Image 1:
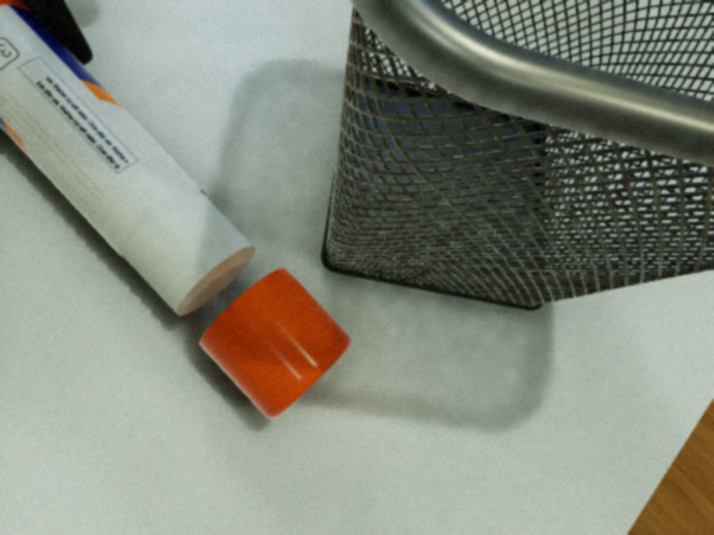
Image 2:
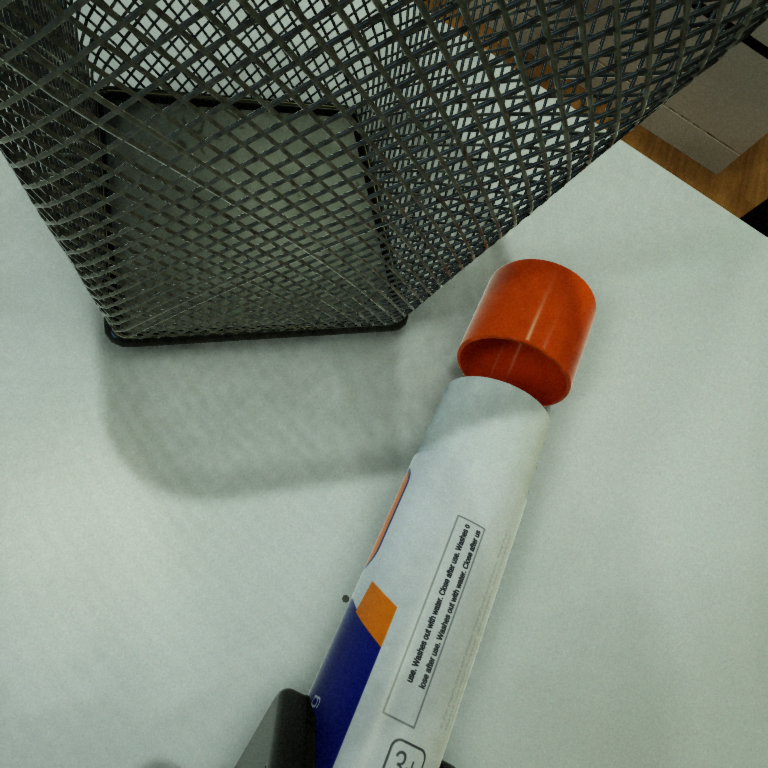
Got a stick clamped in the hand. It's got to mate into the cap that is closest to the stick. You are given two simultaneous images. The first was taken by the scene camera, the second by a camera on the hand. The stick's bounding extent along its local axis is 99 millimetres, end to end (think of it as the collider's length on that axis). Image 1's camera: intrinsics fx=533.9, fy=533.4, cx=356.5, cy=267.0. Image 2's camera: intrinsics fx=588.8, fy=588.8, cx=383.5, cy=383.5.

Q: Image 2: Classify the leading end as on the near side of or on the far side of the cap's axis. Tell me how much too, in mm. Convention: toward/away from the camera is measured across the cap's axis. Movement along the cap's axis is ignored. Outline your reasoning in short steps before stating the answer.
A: Image 2: leading end at [495, 409], cap at [511, 373]
Image 1: leading end at [217, 280], cap at [243, 305]
Let g be the gap along the axis, d the offset away from image 2's camera, and s the offset to the right in image 2
s ≈ -0.3 mm
In image 2 it looks 8.8 mm out along the axis: 0.84 g + 0.54 d = 8.8
In image 1 it looks 9.0 mm out along the axis: 0.99 g - 0.14 d + 0.08 s = 9.0
Solving: g = 9.4 mm, d = 1.7 mm
Answer: Far side, 1.7 mm
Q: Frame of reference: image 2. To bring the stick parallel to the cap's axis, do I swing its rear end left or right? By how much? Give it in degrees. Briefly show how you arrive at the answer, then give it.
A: Leading end at [495, 409]
50 mm back along its center line: [413, 622]
If it were straight, that would be at [411, 622]
The difference has a component of 1.9 px right
At about 5.34 px/mm, that's 1.9 / 5.34 = 0.4 mm
Its rear end leans asin(0.4 / 50) = 0° that way
Answer: 0 degrees
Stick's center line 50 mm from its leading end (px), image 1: [84, 139]
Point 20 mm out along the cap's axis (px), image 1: [189, 247]
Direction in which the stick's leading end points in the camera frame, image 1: [0.69, 0.72, -0.07]
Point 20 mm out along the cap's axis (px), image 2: [482, 445]
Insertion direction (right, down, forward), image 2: [0.41, -0.80, 0.45]
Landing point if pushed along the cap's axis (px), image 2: [508, 376]
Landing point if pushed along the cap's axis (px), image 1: [242, 308]
